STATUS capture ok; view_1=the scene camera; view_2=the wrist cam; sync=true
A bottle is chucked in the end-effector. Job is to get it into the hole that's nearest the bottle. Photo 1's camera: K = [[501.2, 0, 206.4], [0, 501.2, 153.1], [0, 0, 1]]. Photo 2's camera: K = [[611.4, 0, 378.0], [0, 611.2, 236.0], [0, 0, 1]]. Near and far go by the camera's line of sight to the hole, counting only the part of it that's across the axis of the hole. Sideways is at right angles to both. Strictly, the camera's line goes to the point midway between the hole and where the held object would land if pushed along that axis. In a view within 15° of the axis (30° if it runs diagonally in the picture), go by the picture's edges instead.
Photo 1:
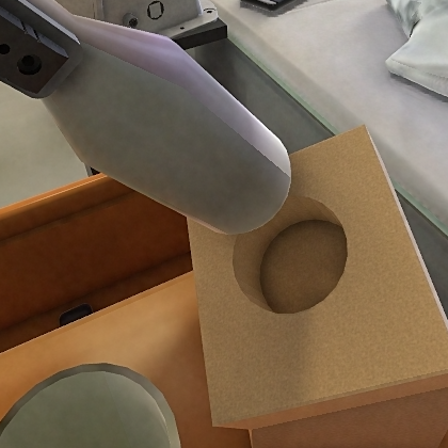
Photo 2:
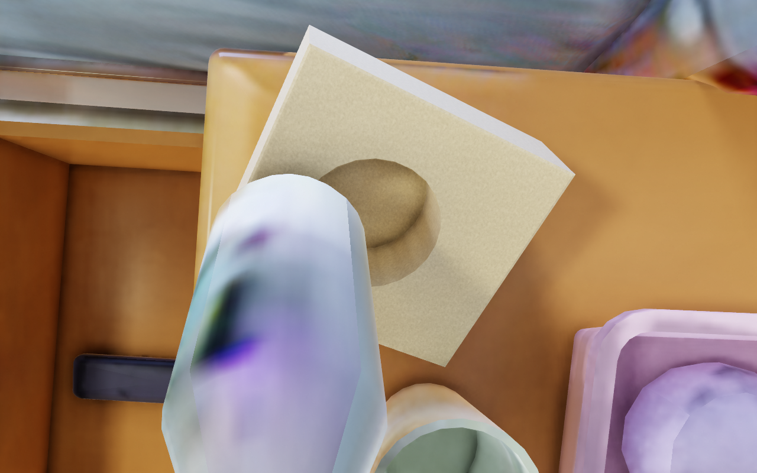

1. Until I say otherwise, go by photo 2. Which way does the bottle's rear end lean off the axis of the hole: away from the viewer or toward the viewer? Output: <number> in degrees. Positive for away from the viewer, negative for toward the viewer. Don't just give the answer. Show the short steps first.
Leading end at (289, 233)
50 mm back along its center line: (284, 318)
If it were straight, that would be at (285, 307)
The difference has a component of 11.9 px away from the viewer
At about 2.67 px/mm, that's 11.9 / 2.67 = 4.5 mm
Its rear end leans asin(4.5 / 50) = 5° that way, so its leading end points toward the viewer
=> 5

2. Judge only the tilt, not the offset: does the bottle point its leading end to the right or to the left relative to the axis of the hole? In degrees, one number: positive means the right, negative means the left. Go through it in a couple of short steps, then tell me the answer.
Leading end at (289, 233)
50 mm back along its center line: (284, 318)
If it were straight, that would be at (285, 307)
The difference has a component of 2.8 px to the left
At about 3.25 px/mm, that's 2.8 / 3.25 = 0.9 mm
Its rear end leans asin(0.9 / 50) = 1° that way, so its leading end points to the right
=> 1

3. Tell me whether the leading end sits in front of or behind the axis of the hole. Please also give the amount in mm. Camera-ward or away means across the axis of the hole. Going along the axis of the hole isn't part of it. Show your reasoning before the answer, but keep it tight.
Photo 2: leading end at (289, 233), hole at (370, 226)
Photo 1: leading end at (245, 184), hole at (286, 251)
Let g be the gap along the axis, d the offset away from photo 2's camera, and s the offset to the right in photo 2
s ≈ -32.2 mm
In photo 2 it looks -3.4 mm out along the axis: 0.46 g + 0.88 d + 0.12 s = -3.4
In photo 1 it looks -12.7 mm across the axis (down is positive): 1.0 d + 0.09 s = -12.7
Solving: g = 19.8 mm, d = -9.8 mm
=> In front, 9.8 mm

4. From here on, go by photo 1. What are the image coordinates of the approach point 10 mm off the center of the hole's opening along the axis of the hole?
(279, 245)

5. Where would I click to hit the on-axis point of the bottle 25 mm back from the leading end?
(219, 166)

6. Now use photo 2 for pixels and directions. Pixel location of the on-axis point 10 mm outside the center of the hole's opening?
(372, 237)

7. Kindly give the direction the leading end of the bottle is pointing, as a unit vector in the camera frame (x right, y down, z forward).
[-0.09, -0.54, 0.84]

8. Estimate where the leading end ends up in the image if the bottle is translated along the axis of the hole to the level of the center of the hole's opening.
(291, 210)

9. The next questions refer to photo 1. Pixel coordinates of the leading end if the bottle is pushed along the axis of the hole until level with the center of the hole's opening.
(261, 199)
